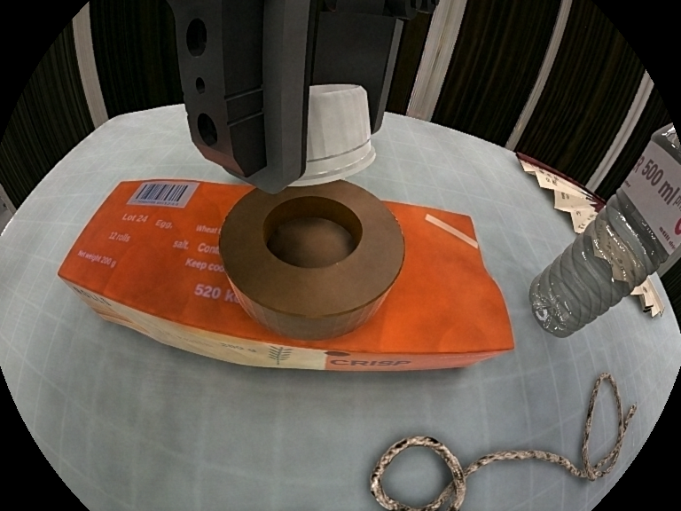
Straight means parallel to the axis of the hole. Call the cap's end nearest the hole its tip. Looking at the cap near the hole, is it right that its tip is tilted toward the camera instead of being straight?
Yes

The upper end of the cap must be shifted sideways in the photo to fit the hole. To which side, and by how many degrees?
Right, 11°

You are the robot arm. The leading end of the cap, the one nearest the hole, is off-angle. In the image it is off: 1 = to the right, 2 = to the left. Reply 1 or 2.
1

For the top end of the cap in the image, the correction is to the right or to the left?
right
